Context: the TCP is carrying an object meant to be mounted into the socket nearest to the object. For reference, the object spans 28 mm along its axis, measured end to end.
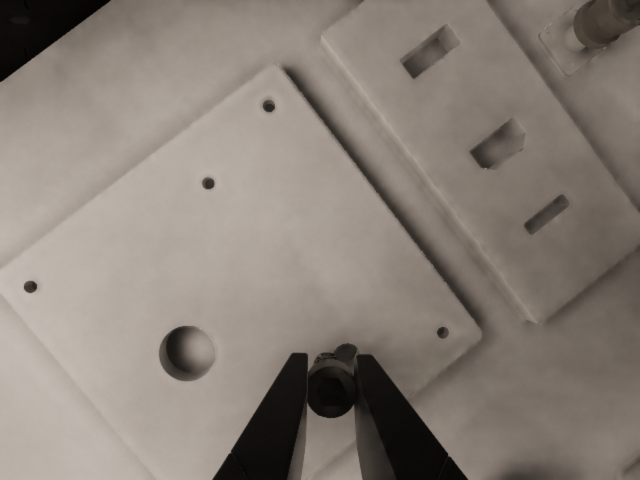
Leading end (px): (326, 364)
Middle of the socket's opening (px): (347, 357)
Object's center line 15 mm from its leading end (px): (328, 377)
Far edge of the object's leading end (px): (330, 377)
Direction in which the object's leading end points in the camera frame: [-0.03, 0.05, 1.00]
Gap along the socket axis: 3 mm
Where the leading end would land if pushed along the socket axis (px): (325, 362)

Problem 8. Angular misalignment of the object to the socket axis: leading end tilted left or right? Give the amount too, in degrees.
0°

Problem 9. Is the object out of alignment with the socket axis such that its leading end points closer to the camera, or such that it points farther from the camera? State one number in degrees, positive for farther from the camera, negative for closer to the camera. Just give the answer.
5
